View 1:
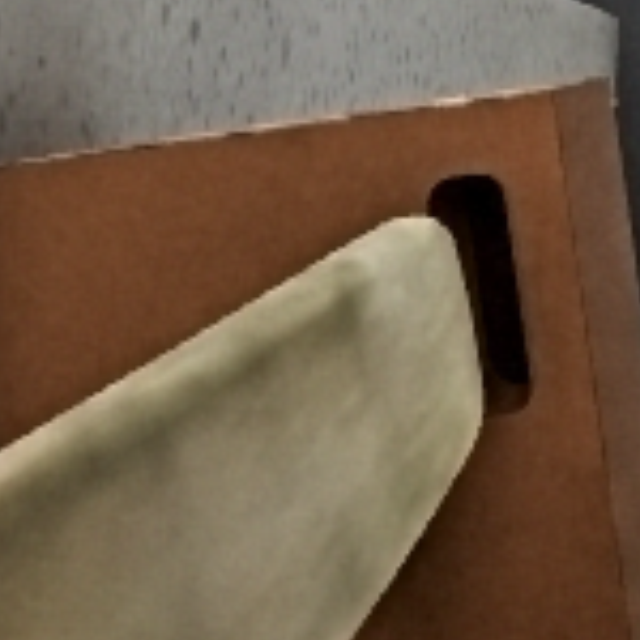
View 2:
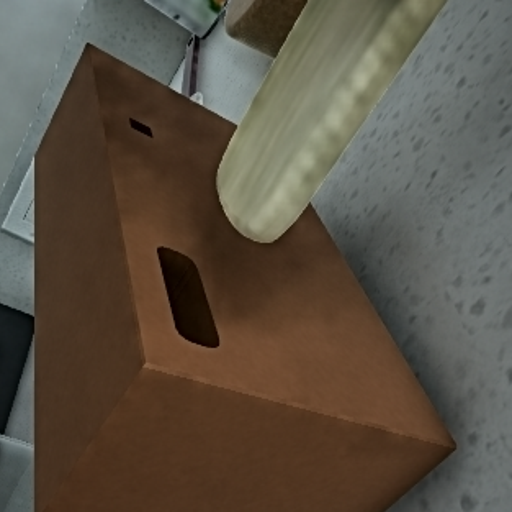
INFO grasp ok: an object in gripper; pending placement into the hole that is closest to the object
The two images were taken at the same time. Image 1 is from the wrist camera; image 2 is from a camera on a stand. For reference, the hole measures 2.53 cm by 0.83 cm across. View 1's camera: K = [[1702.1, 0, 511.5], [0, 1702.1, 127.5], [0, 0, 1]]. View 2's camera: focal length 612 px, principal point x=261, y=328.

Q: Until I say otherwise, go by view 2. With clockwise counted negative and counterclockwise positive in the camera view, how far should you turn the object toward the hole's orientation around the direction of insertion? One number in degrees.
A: -2°
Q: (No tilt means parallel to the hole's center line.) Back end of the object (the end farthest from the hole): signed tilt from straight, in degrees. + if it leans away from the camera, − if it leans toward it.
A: 2°
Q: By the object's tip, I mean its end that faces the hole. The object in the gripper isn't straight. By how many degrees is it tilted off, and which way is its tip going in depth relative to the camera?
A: 2°, tip toward the camera
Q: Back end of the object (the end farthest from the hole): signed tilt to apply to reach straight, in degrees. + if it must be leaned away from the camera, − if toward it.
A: -2°
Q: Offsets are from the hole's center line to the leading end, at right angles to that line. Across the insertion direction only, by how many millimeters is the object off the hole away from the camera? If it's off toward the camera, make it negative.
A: -1 mm
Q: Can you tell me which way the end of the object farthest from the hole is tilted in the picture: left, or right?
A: Left
